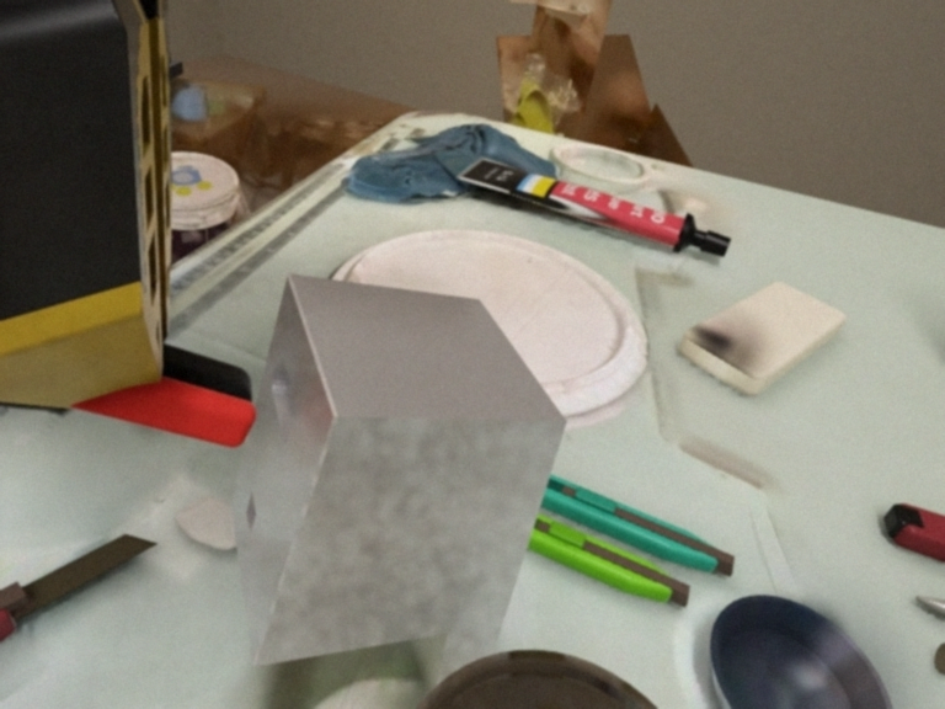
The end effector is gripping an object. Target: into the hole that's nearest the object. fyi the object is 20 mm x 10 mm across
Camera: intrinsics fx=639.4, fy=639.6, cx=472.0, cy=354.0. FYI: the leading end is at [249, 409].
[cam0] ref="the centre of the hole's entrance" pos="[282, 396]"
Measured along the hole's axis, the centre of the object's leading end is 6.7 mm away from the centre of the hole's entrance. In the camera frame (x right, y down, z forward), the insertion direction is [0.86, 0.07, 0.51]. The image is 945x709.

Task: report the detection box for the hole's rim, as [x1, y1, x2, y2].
[272, 356, 295, 441]

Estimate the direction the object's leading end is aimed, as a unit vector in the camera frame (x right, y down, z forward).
[0.80, 0.32, 0.50]

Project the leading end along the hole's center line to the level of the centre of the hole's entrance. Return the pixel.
[281, 410]

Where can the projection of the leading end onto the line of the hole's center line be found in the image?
[250, 395]

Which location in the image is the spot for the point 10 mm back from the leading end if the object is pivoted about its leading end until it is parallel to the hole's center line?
[197, 408]

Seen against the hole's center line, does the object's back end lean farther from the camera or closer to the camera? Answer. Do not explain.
Closer

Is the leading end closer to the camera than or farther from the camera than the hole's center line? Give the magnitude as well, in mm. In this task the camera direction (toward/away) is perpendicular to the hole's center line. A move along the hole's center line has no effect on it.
0.4 mm farther

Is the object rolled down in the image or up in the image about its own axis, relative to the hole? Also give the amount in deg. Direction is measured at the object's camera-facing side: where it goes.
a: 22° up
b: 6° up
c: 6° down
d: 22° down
b

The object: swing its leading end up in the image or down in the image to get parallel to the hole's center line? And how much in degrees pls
15° up

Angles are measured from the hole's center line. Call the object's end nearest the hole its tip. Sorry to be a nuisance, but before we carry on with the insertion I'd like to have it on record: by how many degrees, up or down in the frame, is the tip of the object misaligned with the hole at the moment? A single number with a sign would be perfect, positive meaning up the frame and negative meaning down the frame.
-15°

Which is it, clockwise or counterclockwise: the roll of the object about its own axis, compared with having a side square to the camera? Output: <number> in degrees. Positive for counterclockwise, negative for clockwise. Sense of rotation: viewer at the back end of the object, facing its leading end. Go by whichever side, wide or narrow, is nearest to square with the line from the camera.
-31
